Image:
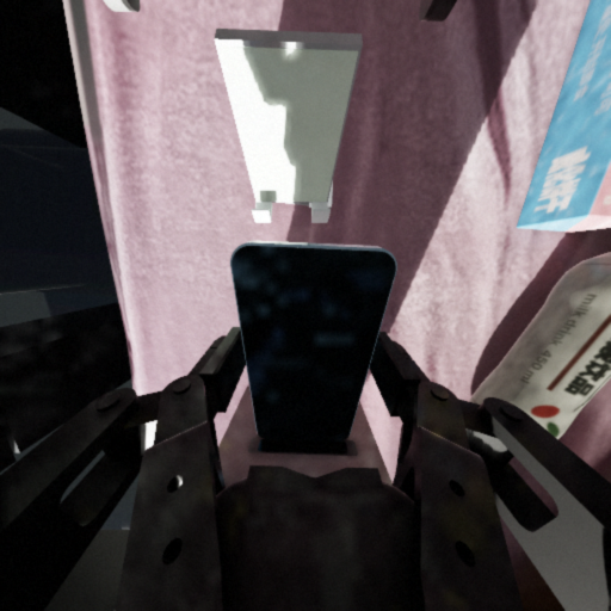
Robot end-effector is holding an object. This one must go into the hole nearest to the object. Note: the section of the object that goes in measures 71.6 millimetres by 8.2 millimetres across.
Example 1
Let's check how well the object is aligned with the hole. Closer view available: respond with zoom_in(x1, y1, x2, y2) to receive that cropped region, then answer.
zoom_in(120, 130, 500, 510)
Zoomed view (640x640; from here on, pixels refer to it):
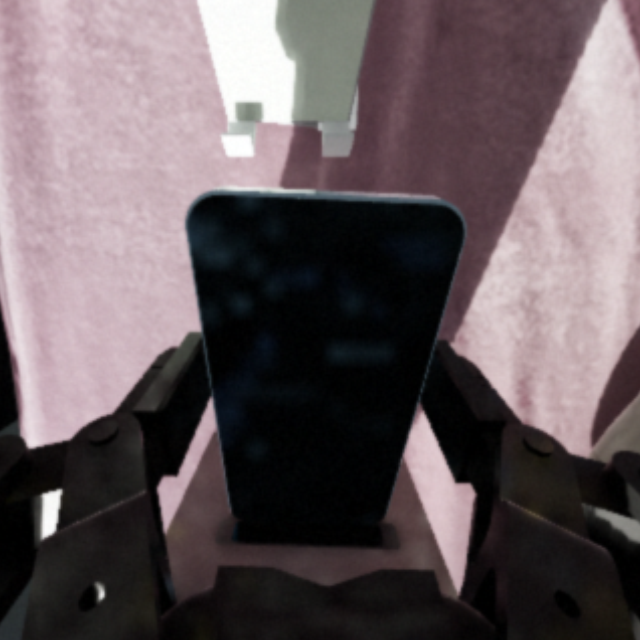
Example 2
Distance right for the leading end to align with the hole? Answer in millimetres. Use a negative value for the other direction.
0.3
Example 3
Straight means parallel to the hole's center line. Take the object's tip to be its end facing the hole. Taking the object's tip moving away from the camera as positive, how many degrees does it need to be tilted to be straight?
-13.8°
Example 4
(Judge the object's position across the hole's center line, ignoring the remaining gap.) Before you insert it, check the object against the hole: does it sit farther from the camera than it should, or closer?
Closer
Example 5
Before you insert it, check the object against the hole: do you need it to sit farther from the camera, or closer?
Farther
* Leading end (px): (308, 515)
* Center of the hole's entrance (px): (308, 533)
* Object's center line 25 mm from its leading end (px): (310, 484)
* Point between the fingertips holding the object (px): (316, 355)
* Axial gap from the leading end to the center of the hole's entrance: 13.9 mm
